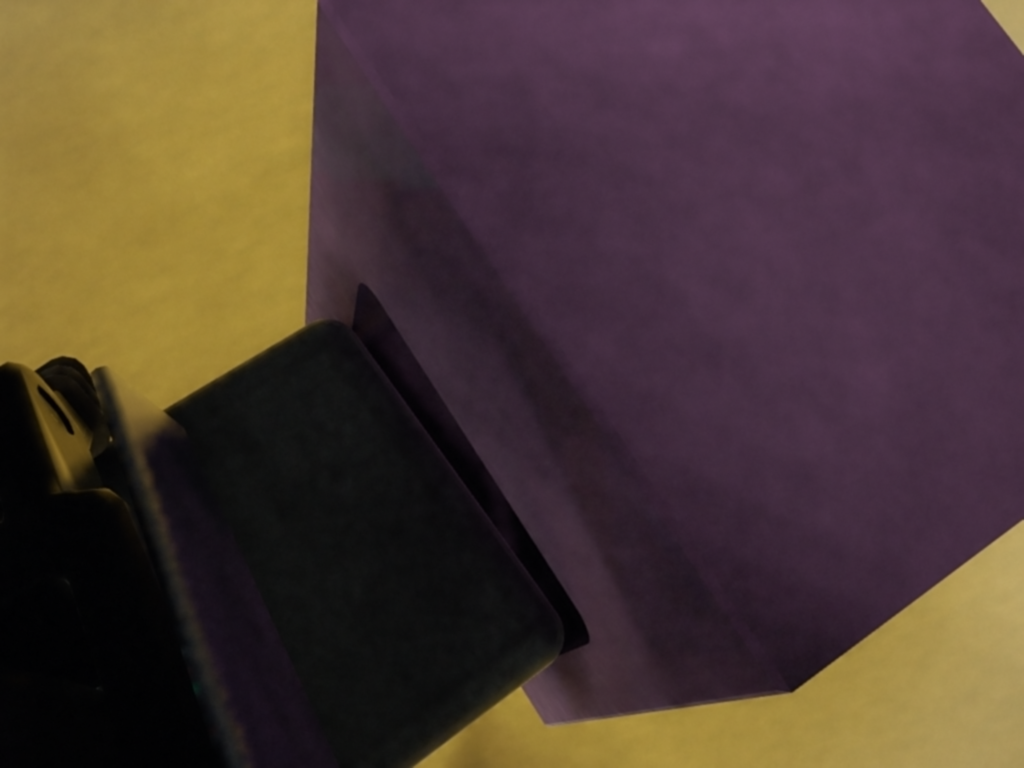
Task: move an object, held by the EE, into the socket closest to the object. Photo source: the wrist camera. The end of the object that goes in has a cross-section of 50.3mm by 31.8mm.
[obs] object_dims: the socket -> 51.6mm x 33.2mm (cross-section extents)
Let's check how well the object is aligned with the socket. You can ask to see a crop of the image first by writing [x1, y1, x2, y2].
[90, 138, 720, 768]
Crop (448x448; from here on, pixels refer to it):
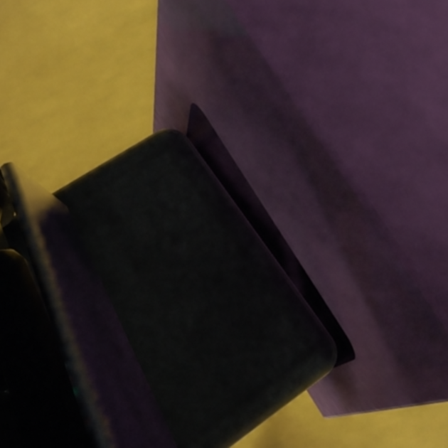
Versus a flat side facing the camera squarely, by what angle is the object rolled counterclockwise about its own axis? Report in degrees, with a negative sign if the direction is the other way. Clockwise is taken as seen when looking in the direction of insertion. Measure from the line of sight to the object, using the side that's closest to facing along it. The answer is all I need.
7
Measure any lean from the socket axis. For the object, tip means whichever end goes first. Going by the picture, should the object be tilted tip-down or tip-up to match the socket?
tip-down
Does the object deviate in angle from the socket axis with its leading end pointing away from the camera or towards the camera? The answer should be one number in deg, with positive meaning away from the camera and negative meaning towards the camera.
-1
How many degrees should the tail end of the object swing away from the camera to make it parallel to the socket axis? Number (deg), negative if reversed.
-1
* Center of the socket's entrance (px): [260, 244]
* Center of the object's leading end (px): [253, 251]
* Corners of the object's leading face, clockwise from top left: [181, 119], [347, 352], [316, 367], [179, 171]
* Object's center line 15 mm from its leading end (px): [184, 298]
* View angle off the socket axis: 77°
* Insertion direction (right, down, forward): [0.82, -0.48, 0.31]
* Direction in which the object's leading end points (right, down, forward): [0.80, -0.53, 0.29]
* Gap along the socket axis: 1.7 mm
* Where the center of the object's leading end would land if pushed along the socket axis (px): [261, 246]
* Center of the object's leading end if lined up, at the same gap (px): [252, 249]
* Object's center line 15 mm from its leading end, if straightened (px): [182, 294]
